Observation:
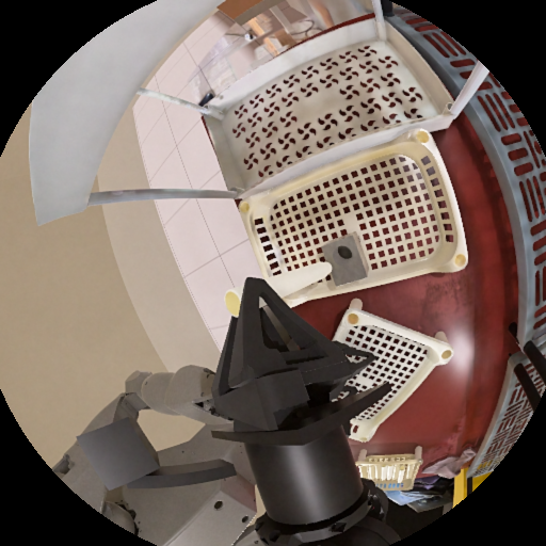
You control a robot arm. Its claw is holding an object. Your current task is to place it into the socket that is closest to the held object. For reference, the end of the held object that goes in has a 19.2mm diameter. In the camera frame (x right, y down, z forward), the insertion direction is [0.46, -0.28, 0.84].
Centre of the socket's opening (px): (342, 255)
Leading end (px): (326, 268)
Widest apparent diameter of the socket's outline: 20 px
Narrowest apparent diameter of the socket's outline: 19 px
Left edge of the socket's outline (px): (332, 254)
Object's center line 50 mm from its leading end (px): (305, 276)
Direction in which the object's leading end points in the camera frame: [0.64, -0.19, 0.74]
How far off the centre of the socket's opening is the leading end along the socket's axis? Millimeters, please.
Hard to tell from nearly end-on: probably 0 to 26 mm. A side view would settle it.
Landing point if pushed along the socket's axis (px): (329, 264)
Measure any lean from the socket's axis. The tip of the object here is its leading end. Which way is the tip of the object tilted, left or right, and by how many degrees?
Right, 13 degrees
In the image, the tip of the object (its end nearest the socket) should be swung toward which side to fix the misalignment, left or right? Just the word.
left
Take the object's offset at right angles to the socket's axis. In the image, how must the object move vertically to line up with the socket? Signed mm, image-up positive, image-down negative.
+13.6 mm
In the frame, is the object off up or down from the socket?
down
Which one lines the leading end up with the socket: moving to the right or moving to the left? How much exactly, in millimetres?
Right, 16.0 mm
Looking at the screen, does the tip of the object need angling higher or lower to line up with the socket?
Higher
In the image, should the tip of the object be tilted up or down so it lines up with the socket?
up
